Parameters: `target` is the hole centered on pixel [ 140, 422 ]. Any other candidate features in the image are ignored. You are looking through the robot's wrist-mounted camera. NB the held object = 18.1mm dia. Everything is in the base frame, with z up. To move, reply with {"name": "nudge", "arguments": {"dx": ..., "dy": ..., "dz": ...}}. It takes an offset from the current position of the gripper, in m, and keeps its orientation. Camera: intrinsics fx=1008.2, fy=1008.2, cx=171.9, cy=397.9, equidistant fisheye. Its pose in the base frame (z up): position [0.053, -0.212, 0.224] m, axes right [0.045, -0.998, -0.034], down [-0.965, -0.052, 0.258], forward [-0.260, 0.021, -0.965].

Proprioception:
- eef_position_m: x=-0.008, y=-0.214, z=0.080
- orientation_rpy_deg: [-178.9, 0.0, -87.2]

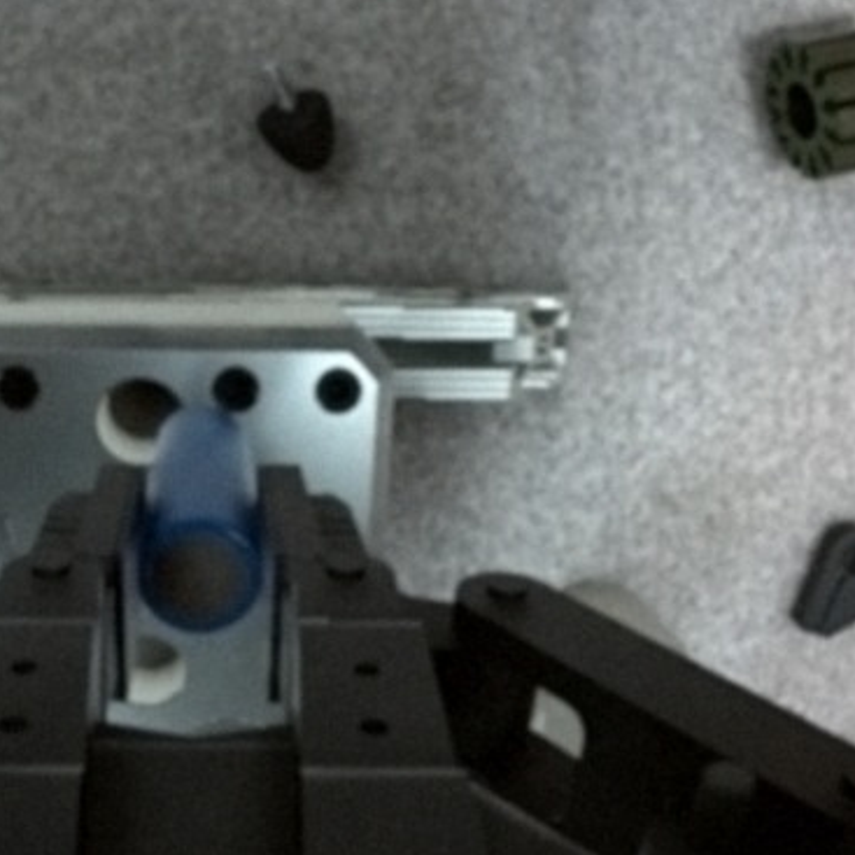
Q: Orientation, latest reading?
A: [-178.9, 0.0, -87.2]
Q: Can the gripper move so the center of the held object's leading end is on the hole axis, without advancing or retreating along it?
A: {"name": "nudge", "arguments": {"dx": 0.002, "dy": 0.013, "dz": 0.000}}
